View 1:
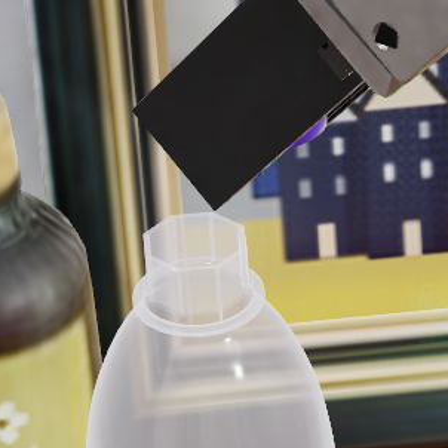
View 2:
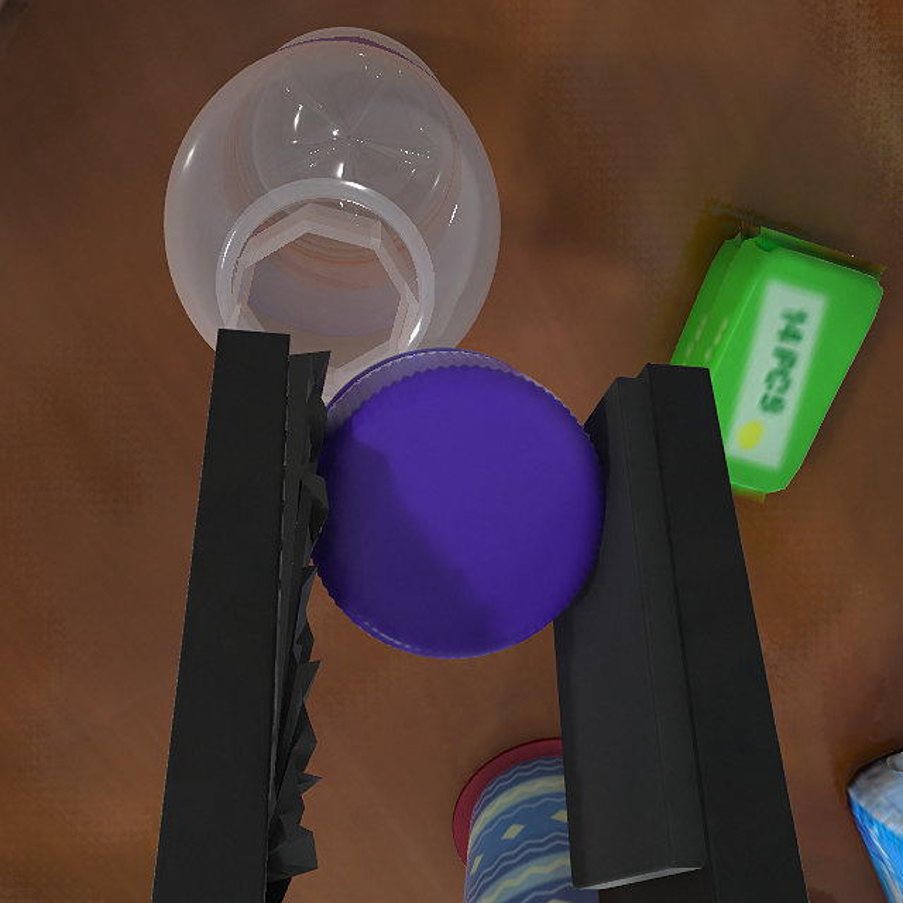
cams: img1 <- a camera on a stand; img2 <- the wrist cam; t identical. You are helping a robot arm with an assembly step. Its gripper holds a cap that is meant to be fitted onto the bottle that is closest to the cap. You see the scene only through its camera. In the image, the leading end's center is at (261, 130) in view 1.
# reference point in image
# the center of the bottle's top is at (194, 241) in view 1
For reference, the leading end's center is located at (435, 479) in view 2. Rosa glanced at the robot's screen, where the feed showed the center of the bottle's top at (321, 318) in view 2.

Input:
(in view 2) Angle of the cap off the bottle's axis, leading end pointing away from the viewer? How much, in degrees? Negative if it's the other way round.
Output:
+10
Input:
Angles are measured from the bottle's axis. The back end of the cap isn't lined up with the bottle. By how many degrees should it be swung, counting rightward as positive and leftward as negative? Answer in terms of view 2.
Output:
-6°
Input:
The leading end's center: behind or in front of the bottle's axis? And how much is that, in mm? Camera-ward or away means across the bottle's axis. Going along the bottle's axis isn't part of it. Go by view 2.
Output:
Behind, 12.0 mm
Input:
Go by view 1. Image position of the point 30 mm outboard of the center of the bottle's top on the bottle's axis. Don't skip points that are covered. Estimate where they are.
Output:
(186, 128)
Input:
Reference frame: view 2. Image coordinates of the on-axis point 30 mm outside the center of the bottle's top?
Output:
(309, 396)
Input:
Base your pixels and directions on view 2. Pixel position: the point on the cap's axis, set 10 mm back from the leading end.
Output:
(451, 503)
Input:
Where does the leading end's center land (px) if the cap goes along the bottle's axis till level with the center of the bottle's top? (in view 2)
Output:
(424, 405)
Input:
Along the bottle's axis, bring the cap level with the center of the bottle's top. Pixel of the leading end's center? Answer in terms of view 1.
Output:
(266, 222)
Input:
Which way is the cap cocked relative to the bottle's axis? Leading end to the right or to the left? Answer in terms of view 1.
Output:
Right
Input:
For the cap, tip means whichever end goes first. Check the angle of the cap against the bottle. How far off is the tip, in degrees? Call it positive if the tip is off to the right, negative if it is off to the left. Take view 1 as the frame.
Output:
+6°
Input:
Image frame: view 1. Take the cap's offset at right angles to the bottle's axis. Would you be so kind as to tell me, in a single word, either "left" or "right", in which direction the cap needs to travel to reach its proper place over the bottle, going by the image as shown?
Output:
left
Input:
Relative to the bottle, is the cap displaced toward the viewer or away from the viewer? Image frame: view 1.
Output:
Away from the viewer
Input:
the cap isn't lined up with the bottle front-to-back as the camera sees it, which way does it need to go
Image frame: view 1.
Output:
forward, toward the camera
